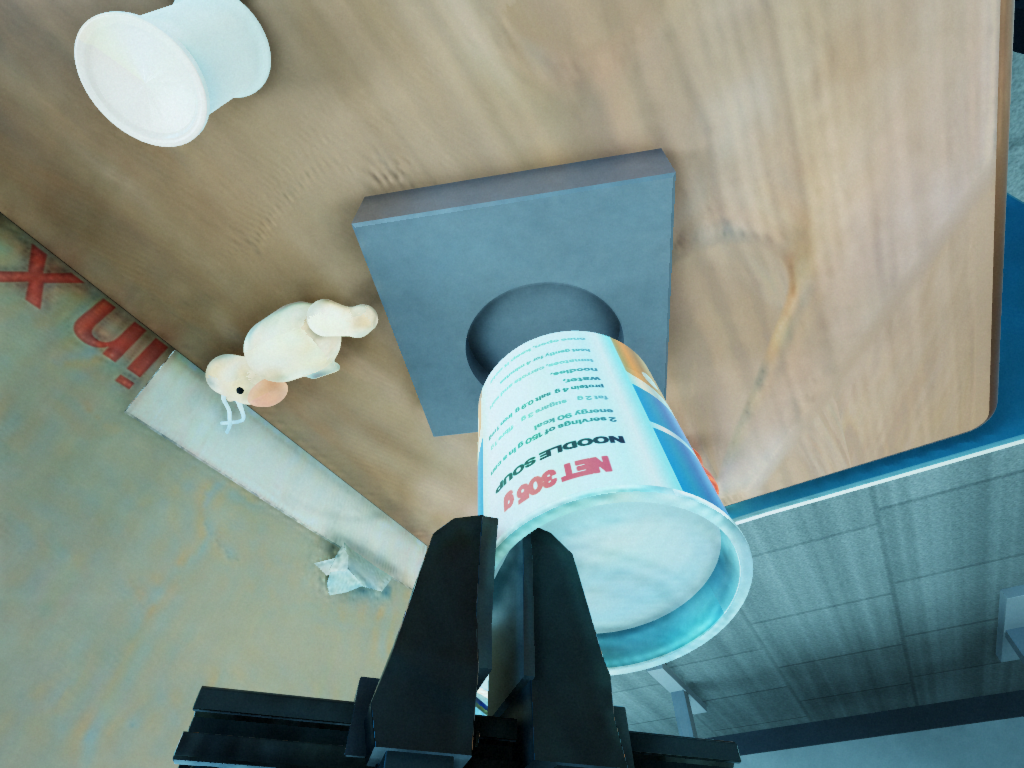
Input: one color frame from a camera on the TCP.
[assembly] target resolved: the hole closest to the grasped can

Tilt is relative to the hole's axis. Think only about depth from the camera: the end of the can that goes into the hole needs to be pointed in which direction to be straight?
Toward the camera
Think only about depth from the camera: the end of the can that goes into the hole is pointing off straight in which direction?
Away from the camera
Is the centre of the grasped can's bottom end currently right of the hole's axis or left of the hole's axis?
right
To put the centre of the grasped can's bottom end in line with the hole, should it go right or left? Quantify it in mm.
6.5 mm left
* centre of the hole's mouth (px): (544, 350)
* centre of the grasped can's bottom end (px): (567, 411)
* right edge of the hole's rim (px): (624, 342)
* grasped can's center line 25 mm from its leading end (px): (578, 454)
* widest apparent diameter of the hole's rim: 158 px
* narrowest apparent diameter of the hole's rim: 124 px
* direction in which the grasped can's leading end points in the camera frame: [-0.05, -0.51, 0.86]
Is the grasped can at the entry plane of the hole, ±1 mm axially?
no
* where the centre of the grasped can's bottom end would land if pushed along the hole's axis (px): (560, 348)
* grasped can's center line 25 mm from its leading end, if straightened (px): (573, 465)
